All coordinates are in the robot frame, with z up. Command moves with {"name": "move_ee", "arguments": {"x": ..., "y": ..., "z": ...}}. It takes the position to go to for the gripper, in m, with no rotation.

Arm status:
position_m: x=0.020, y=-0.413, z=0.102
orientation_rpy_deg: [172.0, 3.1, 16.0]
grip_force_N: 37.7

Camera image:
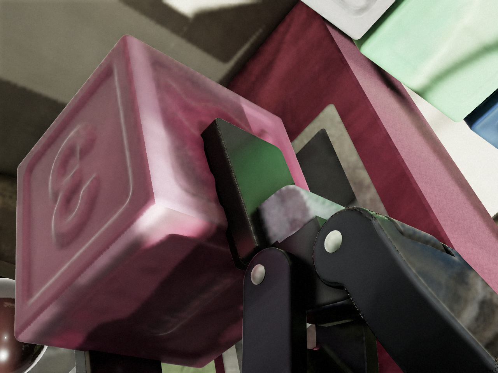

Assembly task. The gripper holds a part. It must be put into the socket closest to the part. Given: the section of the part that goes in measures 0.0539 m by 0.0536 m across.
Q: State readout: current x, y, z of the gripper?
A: x=0.020, y=-0.413, z=0.102

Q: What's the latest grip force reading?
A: 37.7 N
